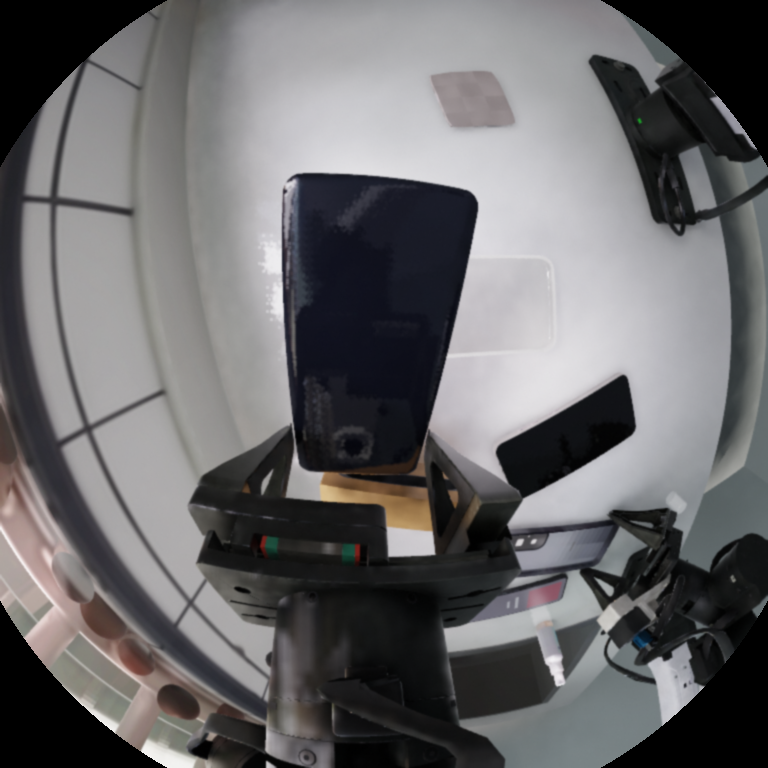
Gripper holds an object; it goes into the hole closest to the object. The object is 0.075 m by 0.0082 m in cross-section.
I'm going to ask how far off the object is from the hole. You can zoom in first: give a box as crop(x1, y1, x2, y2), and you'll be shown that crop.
crop(120, 70, 550, 500)
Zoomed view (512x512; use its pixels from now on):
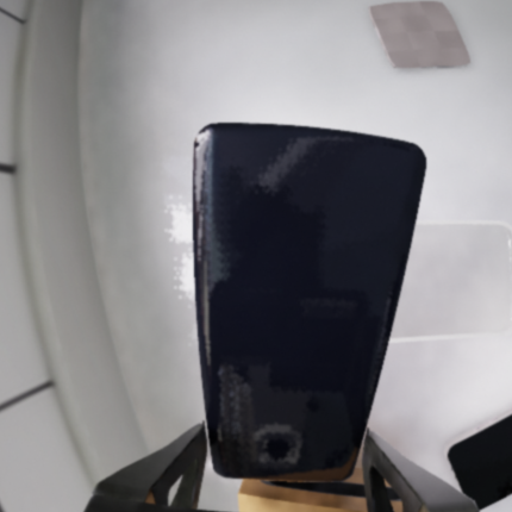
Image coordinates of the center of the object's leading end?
(282, 477)
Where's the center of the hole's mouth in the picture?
(336, 487)
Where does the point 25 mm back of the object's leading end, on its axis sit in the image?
(285, 447)
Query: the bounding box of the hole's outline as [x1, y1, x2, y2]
[267, 472, 403, 500]
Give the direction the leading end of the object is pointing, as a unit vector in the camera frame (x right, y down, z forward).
[-0.10, 0.80, 0.59]
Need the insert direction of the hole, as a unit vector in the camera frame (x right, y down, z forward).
[-0.09, 0.86, 0.50]
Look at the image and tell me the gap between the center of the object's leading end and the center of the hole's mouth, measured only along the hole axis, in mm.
5.1 mm
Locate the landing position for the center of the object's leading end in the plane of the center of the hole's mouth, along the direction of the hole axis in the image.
(282, 484)
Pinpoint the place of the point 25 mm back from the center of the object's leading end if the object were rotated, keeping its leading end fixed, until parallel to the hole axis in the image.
(284, 443)
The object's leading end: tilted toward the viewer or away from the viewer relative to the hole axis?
away
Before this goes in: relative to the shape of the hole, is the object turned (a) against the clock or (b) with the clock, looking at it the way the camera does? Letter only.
a
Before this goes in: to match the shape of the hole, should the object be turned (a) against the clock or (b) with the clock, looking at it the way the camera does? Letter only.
b
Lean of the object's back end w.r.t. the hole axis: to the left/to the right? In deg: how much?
right, 1°
